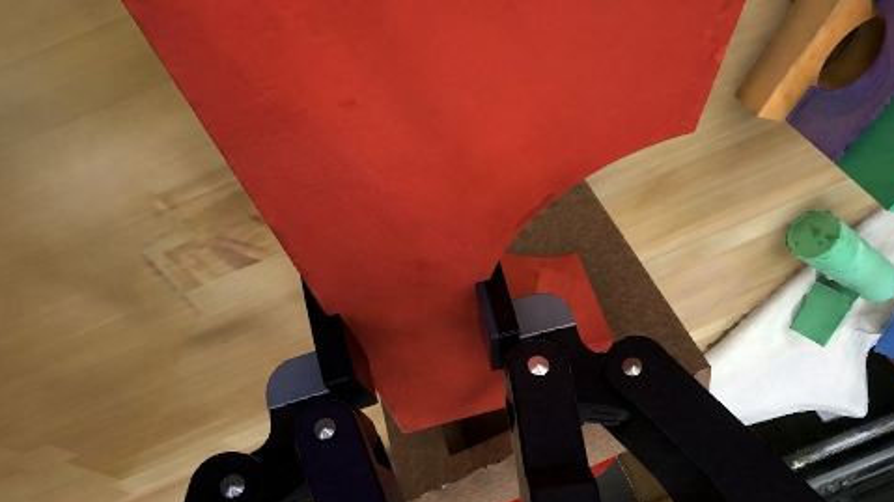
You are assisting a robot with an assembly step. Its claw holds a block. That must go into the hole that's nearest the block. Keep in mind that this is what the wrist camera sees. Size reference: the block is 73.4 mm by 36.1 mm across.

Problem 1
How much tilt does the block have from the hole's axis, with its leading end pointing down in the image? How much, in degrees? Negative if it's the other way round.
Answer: -3
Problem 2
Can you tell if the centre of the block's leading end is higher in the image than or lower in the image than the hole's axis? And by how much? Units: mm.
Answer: Lower, 0.5 mm
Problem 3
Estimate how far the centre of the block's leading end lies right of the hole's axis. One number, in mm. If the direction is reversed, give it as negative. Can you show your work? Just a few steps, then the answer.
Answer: Leading end at (490, 364), hole at (522, 374)
Gap along the axis ≈ 13.1 mm
Pushed straight in, it lands at (500, 378)
Its miss has a component of 22.2 px left
Scale that way ≈ 2.42 px/mm
Offset = 22.2 / 2.42 = 9.2 mm
Final answer: -9.2
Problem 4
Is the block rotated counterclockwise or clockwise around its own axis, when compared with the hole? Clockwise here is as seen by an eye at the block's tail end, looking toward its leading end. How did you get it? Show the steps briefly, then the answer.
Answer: Across its leading end, its midline runs from (395, 389) to (581, 341)
Matched to the hole, that would run from (396, 395) to (579, 335)
So it's rolled about 4° clockwise
Final answer: Clockwise
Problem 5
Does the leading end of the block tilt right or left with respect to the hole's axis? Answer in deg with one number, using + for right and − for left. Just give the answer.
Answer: -16
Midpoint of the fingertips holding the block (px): (395, 237)
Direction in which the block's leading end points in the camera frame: [0.02, 0.46, 0.89]
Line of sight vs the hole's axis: 29°
